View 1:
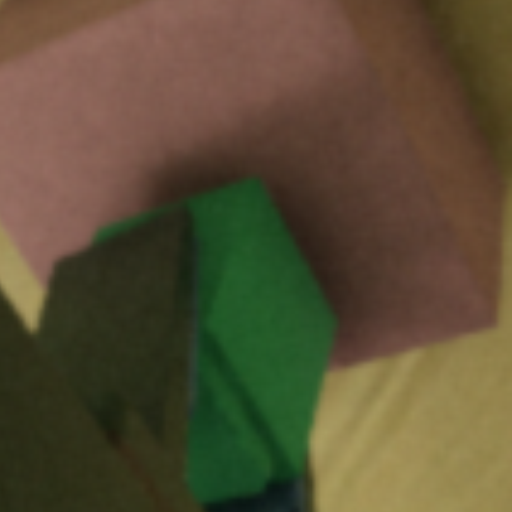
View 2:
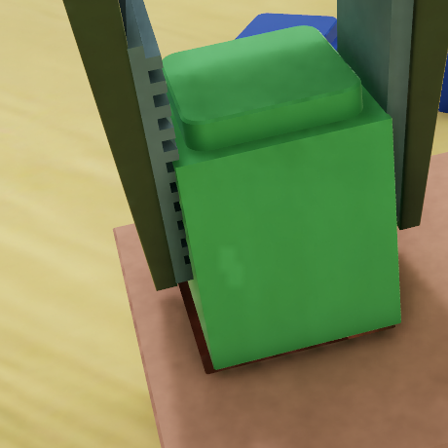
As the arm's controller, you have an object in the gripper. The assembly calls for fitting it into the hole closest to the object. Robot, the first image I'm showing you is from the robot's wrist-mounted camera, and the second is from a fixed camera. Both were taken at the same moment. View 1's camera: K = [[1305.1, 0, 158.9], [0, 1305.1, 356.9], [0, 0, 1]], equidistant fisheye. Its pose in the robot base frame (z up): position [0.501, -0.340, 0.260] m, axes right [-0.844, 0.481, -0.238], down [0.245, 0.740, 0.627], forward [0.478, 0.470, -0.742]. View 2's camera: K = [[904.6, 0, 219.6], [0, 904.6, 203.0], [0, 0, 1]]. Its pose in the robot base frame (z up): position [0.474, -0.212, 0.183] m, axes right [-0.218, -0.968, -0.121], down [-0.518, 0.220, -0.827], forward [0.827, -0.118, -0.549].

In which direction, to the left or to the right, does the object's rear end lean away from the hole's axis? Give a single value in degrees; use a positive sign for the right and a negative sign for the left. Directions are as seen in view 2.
-1
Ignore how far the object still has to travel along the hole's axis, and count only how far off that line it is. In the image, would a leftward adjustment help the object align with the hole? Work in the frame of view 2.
Yes
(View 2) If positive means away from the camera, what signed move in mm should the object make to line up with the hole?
+1 mm
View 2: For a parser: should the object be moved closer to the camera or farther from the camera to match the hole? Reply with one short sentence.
It should be moved farther from the camera.
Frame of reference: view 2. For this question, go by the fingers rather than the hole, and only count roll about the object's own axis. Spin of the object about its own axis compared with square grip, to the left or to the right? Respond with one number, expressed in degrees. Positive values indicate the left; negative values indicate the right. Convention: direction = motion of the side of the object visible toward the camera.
0
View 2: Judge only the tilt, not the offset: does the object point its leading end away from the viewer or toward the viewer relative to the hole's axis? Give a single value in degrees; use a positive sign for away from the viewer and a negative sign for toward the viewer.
-1
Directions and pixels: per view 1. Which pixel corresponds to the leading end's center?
(217, 274)
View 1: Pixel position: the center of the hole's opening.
(216, 279)
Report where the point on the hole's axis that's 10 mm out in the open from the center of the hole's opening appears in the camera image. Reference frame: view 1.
(204, 313)
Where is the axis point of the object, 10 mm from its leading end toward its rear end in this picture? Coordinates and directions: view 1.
(205, 309)
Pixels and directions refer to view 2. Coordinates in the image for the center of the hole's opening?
(275, 291)
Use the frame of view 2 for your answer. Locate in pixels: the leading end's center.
(283, 290)
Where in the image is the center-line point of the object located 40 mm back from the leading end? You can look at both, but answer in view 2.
(257, 88)
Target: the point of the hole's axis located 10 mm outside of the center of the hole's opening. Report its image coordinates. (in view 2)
(270, 246)
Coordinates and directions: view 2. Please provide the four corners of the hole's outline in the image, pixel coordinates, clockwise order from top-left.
(171, 260), (333, 222), (396, 327), (205, 374)
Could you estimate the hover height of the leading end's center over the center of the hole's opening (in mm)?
1 mm
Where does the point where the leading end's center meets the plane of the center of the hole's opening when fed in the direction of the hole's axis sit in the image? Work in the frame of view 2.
(284, 293)
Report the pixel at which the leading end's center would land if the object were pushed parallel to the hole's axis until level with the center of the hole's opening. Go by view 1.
(218, 272)
